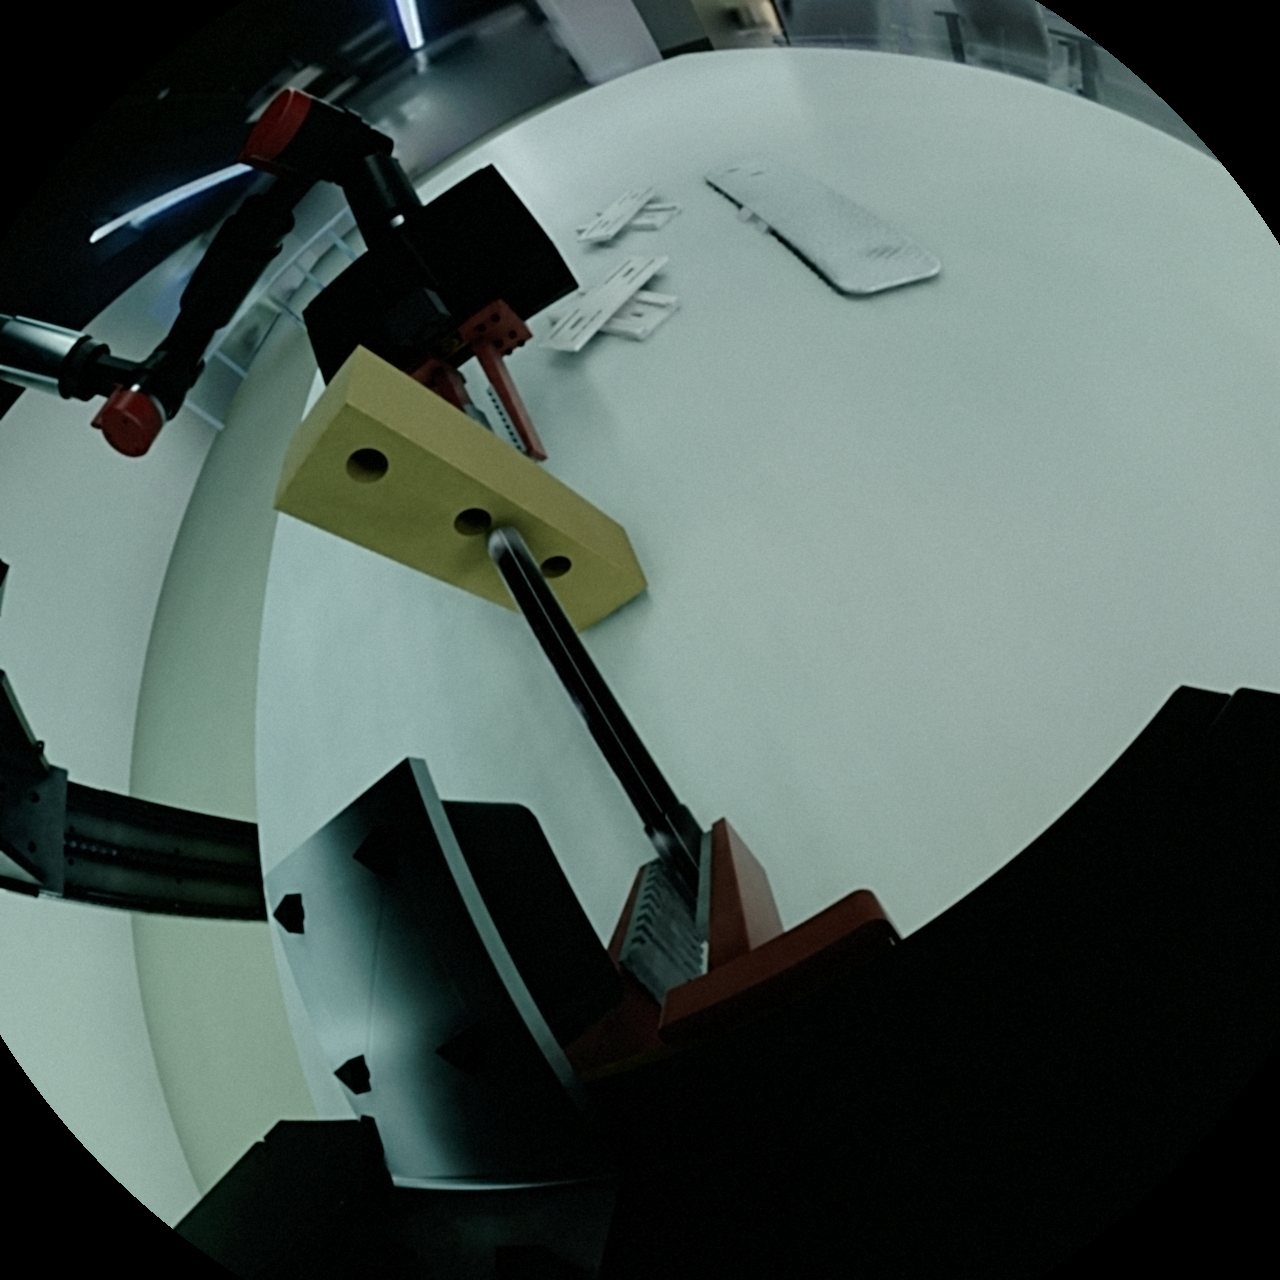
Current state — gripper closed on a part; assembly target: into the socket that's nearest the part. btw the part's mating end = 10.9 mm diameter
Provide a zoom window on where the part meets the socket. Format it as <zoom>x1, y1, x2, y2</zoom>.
<zoom>410, 470, 560, 620</zoom>
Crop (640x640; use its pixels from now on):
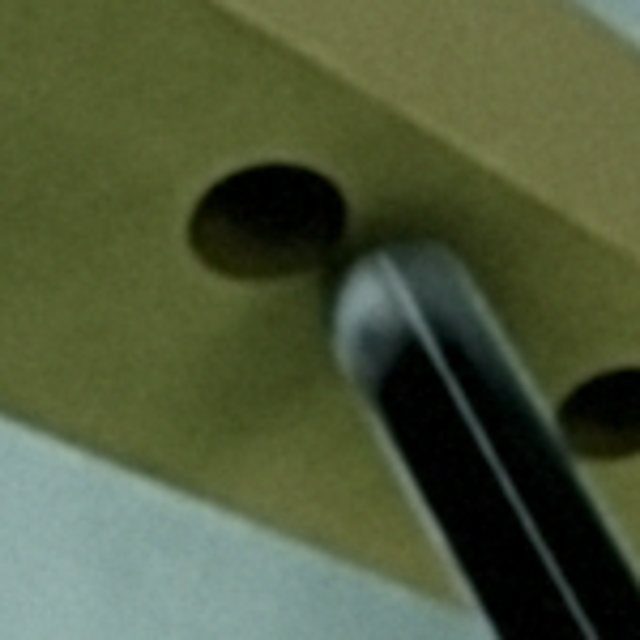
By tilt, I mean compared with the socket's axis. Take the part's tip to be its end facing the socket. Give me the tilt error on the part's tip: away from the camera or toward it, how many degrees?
Toward the camera, 4°
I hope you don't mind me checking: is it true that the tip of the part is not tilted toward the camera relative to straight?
No
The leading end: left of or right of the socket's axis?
right
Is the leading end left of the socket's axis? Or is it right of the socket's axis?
right
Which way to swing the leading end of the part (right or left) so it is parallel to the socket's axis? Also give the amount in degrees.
13° right
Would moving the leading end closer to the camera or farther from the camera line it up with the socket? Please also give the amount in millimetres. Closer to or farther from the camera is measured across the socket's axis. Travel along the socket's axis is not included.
5 mm closer
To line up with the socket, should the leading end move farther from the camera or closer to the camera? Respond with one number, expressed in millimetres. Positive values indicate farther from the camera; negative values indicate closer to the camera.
-5
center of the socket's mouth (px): (267, 224)
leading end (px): (385, 284)
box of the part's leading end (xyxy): [318, 230, 451, 337]
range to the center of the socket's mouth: 16.4 cm
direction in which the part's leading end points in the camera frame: [-0.51, -0.78, 0.35]
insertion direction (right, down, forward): [-0.31, -0.82, 0.48]
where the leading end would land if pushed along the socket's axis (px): (378, 251)
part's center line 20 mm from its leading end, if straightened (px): (430, 492)
